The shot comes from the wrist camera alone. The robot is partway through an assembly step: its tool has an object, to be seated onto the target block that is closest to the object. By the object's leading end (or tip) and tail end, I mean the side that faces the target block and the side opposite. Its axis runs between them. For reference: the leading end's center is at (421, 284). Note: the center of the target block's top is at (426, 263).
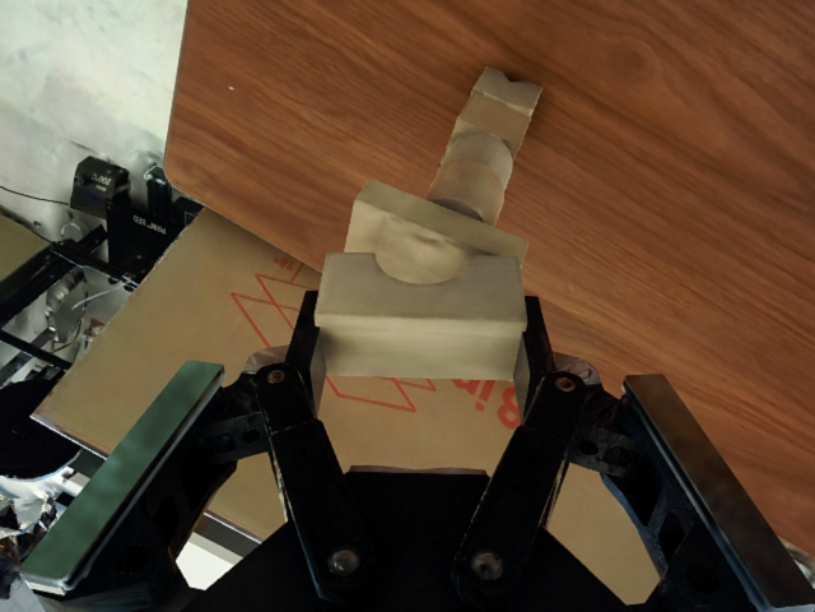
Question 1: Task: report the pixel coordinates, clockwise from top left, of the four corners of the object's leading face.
(326, 250), (519, 255), (508, 315), (334, 310)
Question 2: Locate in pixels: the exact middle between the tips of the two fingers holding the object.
(421, 308)
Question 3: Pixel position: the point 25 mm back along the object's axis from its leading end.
(419, 342)
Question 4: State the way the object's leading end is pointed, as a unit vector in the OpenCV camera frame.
[0.04, -0.73, 0.69]
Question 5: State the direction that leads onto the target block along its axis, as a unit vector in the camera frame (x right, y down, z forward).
[0.31, -0.63, 0.71]
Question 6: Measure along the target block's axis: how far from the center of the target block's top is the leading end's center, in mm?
12 mm
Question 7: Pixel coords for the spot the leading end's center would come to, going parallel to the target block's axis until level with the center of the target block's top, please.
(431, 264)
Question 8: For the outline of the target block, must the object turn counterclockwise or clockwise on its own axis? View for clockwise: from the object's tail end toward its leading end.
Clockwise
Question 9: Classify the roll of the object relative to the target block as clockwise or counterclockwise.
Counterclockwise
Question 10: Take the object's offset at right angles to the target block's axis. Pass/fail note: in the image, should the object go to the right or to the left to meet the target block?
To the left
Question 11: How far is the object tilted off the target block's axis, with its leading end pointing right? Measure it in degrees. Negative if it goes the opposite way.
-16
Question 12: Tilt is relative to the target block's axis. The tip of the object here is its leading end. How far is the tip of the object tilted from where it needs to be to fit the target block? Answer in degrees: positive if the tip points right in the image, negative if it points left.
-16°
